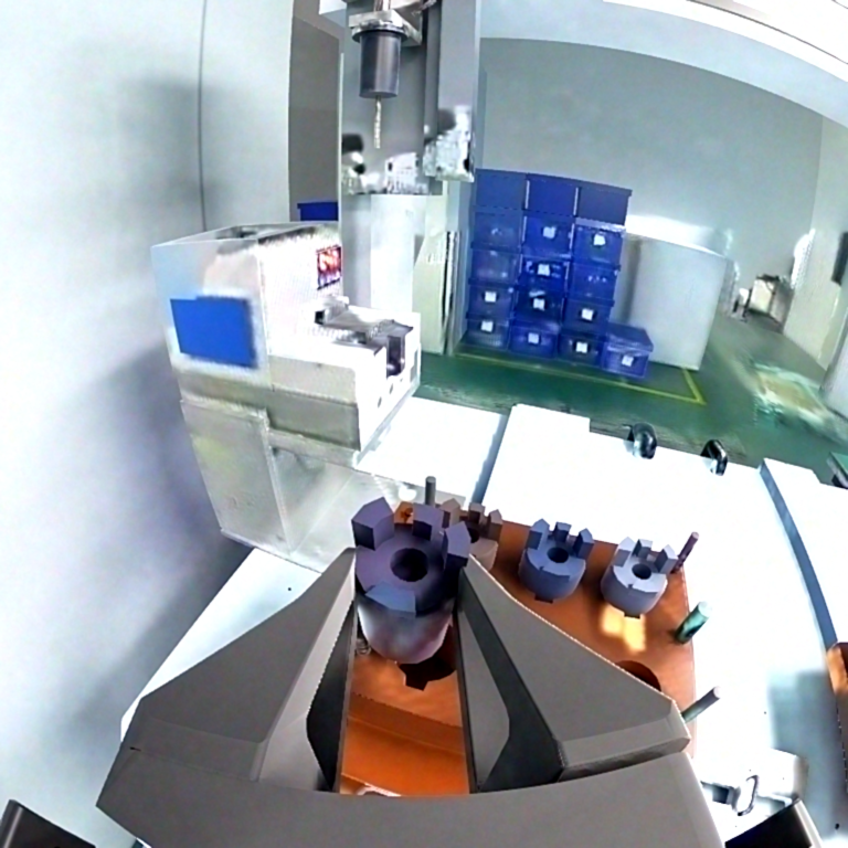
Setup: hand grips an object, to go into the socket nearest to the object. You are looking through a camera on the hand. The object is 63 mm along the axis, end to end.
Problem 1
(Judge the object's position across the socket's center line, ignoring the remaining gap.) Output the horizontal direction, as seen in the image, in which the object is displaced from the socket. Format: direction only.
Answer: left
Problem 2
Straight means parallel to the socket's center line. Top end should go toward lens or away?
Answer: away
